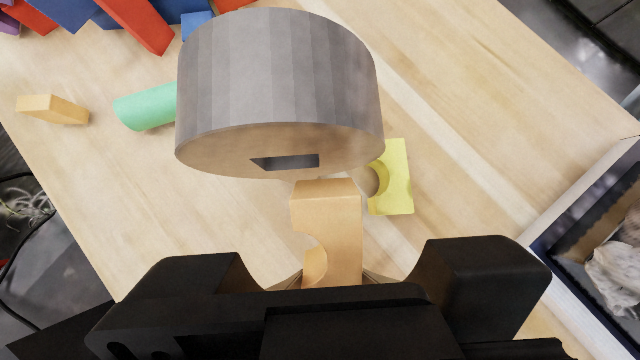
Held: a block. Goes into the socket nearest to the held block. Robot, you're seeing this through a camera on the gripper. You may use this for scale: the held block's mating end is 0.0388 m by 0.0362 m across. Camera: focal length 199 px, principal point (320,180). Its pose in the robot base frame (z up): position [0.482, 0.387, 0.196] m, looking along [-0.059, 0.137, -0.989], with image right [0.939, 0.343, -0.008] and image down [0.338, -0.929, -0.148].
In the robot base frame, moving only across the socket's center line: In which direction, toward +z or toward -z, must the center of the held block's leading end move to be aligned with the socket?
-z
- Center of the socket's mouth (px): (288,163)
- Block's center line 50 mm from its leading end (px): (329,255)
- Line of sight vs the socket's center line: 76°
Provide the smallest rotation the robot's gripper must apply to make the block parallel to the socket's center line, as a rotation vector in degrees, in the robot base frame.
[-25, -11, 0]
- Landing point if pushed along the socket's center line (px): (322,158)
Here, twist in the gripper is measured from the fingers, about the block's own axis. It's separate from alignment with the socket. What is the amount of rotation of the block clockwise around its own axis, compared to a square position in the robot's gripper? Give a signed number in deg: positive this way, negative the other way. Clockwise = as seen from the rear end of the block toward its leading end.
0
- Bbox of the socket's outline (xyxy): [248, 153, 319, 171]
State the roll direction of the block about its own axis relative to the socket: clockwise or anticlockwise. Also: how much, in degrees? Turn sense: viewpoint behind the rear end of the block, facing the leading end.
Anticlockwise, 2°
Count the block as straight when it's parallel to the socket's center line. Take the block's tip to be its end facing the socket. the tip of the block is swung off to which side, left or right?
left
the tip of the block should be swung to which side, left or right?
right
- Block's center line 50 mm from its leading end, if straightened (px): (331,274)
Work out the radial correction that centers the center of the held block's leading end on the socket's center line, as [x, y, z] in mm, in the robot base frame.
[-19.6, -8.9, -7.1]
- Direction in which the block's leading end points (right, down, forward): [-0.07, -0.94, -0.32]
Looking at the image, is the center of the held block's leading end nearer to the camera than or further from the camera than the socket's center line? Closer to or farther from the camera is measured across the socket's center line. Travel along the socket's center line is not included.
Nearer
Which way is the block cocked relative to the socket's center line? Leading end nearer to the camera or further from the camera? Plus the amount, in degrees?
Nearer, 27°
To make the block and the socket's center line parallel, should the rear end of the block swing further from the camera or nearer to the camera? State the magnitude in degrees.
Nearer, 27°
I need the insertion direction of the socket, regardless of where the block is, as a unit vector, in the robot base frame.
[-0.41, 0.91, 0.00]
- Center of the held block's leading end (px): (324,186)
